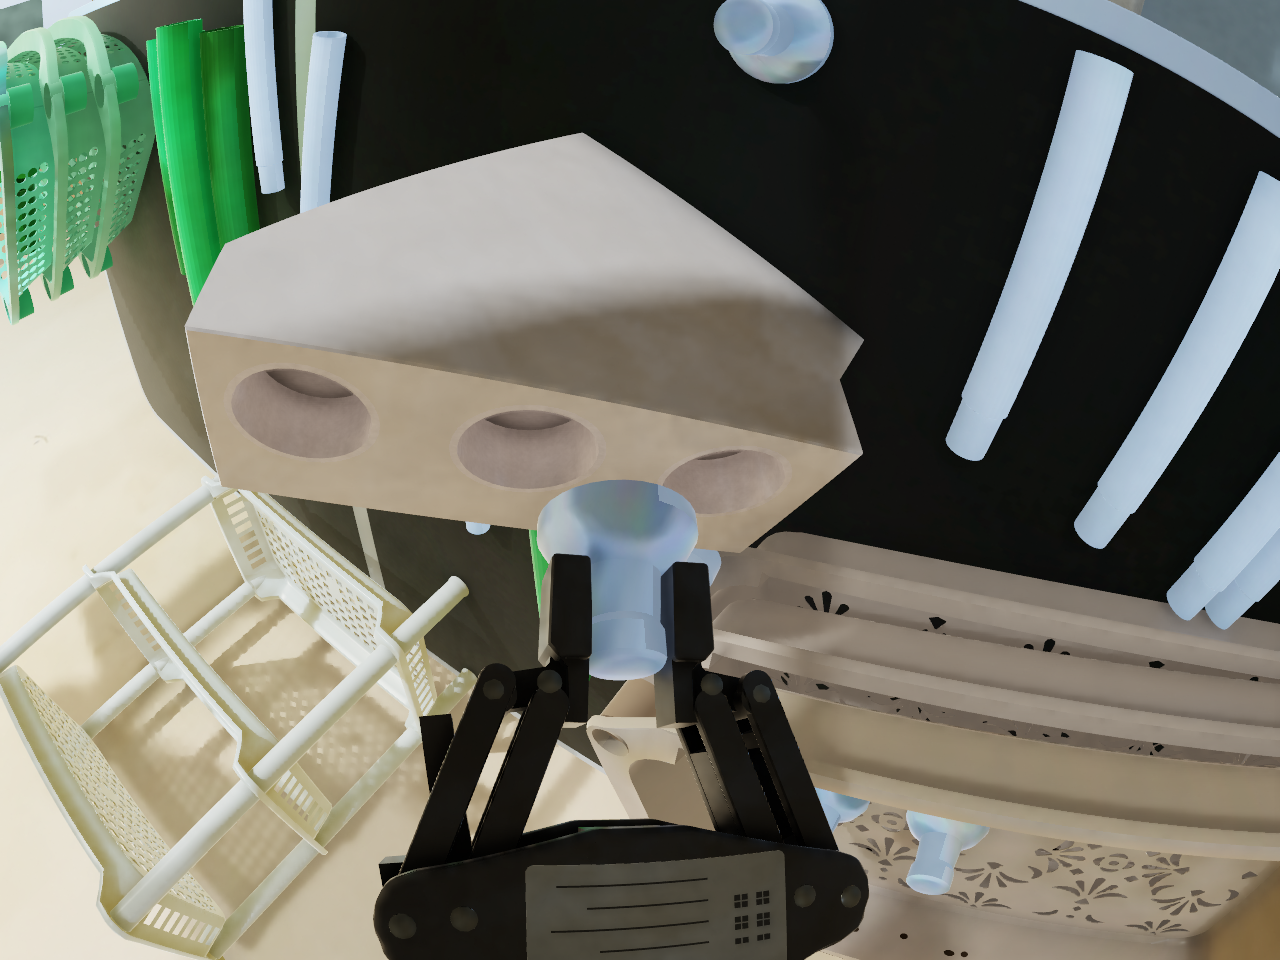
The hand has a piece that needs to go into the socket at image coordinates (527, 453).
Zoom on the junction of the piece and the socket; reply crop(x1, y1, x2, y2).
crop(300, 190, 820, 710)
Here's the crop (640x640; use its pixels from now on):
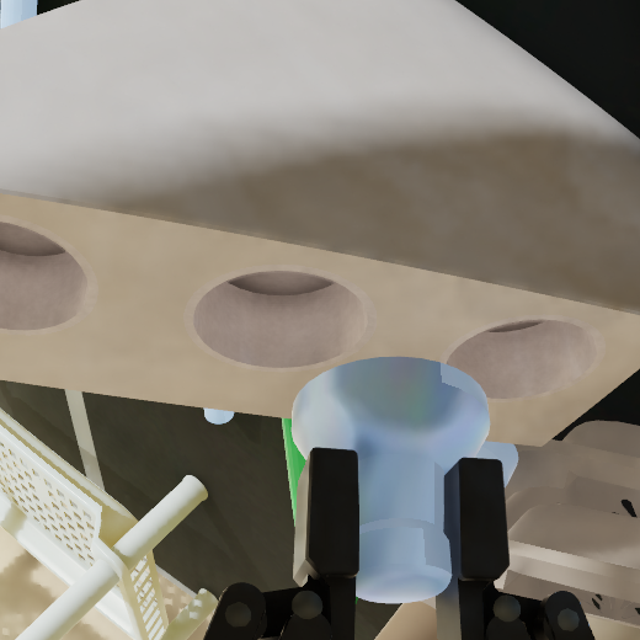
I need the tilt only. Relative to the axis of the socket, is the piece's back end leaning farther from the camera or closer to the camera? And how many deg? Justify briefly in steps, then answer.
Leading end at (390, 414)
30 mm back along its center line: (397, 571)
If it were straight, that would be at (403, 576)
The difference has a component of 4.5 px closer to the camera
At about 1.63 px/mm, that's 4.5 / 1.63 = 2.8 mm
Its back end leans asin(2.8 / 30) = 5° that way, so its leading end points farther from the camera
Answer: Closer, 5°
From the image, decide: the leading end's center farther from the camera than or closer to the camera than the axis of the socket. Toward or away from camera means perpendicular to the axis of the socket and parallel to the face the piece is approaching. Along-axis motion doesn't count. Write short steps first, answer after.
Leading end at (390, 414), socket at (280, 323)
Gap along the axis ≈ 25.9 mm
Pushed straight in, it lands at (381, 296)
Its miss has a component of 24.3 px closer to the camera
Scale that way ≈ 2.81 px/mm
Offset = 24.3 / 2.81 = 8.6 mm
Answer: Closer
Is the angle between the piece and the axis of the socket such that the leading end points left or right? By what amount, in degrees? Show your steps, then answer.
Leading end at (390, 414)
30 mm back along its center line: (397, 571)
If it were straight, that would be at (403, 576)
The difference has a component of 6.4 px left
At about 6.14 px/mm, that's 6.4 / 6.14 = 1.0 mm
Its back end leans asin(1.0 / 30) = 2° that way, so its leading end points right
Answer: Right, 2°
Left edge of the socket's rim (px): (194, 326)
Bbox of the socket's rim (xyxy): [193, 271, 367, 367]
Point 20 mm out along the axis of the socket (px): (280, 411)
